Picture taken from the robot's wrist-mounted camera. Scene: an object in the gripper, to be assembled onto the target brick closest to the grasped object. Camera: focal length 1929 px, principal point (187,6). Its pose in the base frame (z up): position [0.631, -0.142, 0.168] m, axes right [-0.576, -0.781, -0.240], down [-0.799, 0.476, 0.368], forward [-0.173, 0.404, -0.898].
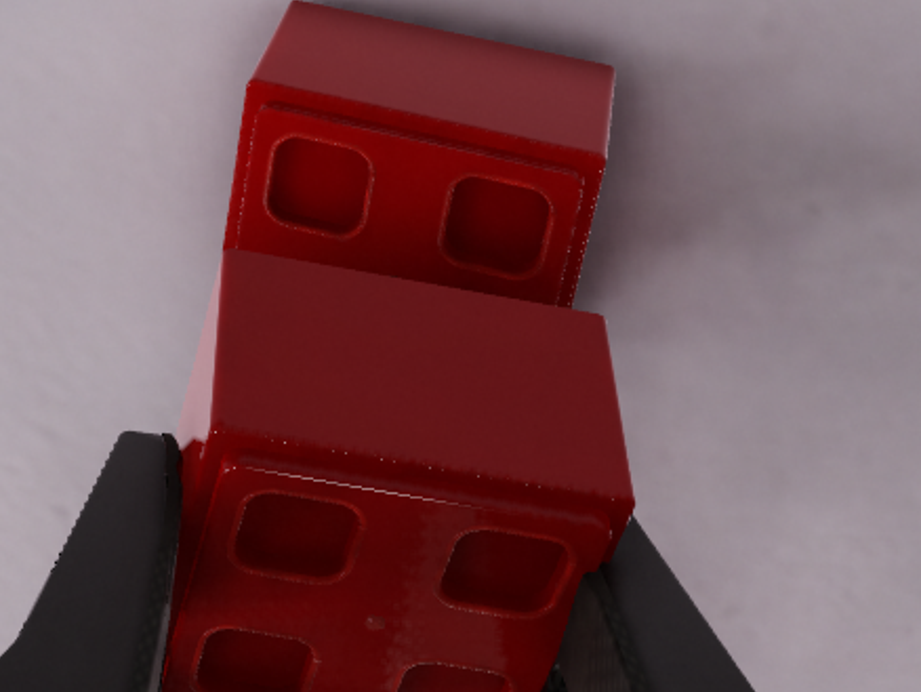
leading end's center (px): (371,414)
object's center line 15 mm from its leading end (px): (374,558)
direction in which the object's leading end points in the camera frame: [0.06, -0.56, 0.82]
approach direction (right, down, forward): [0.24, -0.37, 0.90]
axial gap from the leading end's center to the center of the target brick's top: 1.1 cm
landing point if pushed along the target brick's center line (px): (389,347)

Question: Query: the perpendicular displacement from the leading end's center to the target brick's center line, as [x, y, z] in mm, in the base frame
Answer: [5.3, -3.7, 0.0]

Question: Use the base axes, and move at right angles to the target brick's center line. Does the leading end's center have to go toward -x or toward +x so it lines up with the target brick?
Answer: +x

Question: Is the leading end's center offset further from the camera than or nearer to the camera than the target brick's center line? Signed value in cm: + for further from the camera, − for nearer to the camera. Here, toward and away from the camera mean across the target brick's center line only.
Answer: 0.6

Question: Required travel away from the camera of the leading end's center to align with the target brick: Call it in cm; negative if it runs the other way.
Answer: -0.6

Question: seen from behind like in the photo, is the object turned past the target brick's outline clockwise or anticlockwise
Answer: clockwise

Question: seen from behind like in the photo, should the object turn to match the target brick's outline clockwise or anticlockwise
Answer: anticlockwise

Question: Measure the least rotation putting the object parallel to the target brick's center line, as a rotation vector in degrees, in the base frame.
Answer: [-1, 16, 0]

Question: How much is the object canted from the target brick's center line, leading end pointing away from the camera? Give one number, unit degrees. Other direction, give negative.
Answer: -10.1

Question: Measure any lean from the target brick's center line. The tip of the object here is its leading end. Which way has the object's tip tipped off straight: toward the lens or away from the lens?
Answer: Toward the lens, by 10.1°.

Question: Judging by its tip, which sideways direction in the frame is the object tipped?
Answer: Left

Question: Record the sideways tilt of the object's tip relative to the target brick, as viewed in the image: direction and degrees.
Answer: Left, 12.2°
